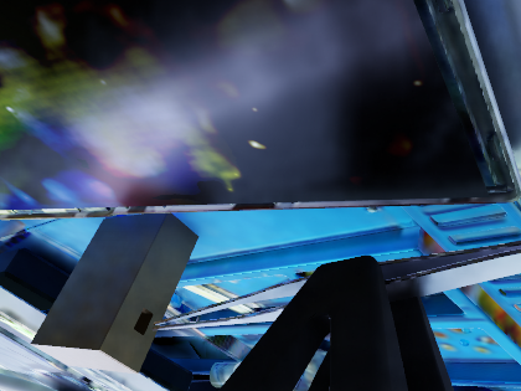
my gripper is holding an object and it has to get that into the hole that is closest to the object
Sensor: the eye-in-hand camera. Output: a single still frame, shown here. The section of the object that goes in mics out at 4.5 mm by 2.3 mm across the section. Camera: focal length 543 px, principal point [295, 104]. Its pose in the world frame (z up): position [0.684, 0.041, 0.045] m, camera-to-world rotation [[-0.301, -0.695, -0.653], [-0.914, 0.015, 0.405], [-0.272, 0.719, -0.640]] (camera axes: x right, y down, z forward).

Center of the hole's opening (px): [143, 321]
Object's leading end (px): [153, 326]
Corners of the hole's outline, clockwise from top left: [143, 307], [153, 314], [143, 335], [133, 329]
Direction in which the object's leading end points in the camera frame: [-0.77, 0.34, 0.54]
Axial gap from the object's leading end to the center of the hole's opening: 3.6 mm
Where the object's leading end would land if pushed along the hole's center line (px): [145, 326]
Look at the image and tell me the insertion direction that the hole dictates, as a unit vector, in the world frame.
[-0.27, 0.96, 0.00]
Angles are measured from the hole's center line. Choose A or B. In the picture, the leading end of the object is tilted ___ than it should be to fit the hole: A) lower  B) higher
A
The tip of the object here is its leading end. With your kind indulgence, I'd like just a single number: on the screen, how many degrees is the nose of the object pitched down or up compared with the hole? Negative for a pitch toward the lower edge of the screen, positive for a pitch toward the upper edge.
-8°
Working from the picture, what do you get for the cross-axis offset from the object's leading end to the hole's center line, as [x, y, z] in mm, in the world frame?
[1.2, 0.3, -0.8]
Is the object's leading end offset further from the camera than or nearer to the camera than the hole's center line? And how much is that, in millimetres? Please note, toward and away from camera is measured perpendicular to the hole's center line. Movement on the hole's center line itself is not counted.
0.8 mm further
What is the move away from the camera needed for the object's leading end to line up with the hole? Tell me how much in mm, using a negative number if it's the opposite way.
-0.8
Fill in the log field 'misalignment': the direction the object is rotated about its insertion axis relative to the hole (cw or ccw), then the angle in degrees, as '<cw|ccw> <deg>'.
ccw 9
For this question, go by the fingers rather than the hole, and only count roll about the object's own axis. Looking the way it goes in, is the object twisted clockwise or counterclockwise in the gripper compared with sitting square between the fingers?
It's twisted counterclockwise in the gripper.
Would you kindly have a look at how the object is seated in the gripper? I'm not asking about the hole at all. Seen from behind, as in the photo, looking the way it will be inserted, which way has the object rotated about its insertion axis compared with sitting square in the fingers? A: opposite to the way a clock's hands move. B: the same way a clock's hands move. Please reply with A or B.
A
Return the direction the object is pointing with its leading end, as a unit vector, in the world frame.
[-0.36, 0.93, 0.11]
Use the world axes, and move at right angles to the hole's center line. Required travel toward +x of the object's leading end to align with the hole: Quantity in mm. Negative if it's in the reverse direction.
1.2
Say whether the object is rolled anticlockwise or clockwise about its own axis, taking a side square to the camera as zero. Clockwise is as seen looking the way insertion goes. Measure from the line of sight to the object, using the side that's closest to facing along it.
Clockwise
